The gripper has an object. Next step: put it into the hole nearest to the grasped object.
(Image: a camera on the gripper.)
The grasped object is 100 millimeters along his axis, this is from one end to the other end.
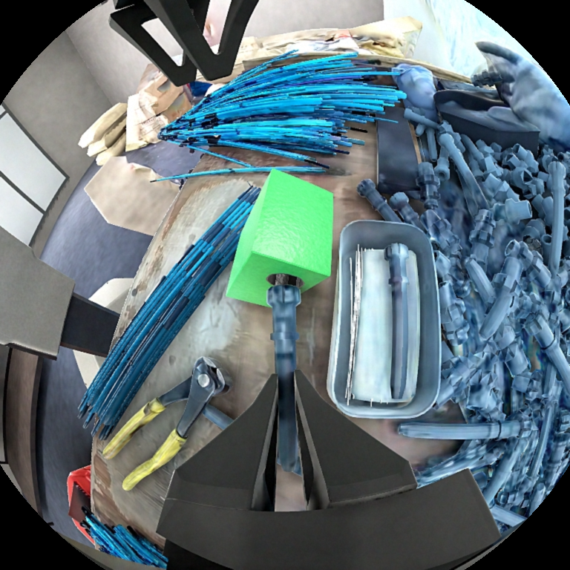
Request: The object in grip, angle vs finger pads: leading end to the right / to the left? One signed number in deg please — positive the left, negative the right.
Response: 0

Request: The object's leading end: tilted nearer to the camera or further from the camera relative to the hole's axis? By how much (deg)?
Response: 5 degrees nearer

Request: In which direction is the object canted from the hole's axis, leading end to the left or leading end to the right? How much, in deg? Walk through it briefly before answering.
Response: Leading end at [283, 288]
50 mm back along its center line: [286, 383]
If it were straight, that would be at [269, 383]
The difference has a component of 16.7 px to the right
At about 2.03 px/mm, that's 16.7 / 2.03 = 8.2 mm
Its tail end leans asin(8.2 / 50) = 9° that way, so its leading end points to the left
So: 9 degrees left

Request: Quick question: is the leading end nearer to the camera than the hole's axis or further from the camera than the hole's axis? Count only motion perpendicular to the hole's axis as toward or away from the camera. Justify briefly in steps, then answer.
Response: Leading end at [283, 288], hole at [285, 281]
Gap along the axis ≈ 2.2 mm
Pushed straight in, it lands at [283, 284]
Its miss has a component of 2.9 px further from the camera
Scale that way ≈ 0.71 px/mm
Offset = 2.9 / 0.71 = 4.1 mm
So: Further

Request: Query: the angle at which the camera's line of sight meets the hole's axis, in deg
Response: 68

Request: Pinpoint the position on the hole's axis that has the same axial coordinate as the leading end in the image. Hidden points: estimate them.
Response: [284, 285]
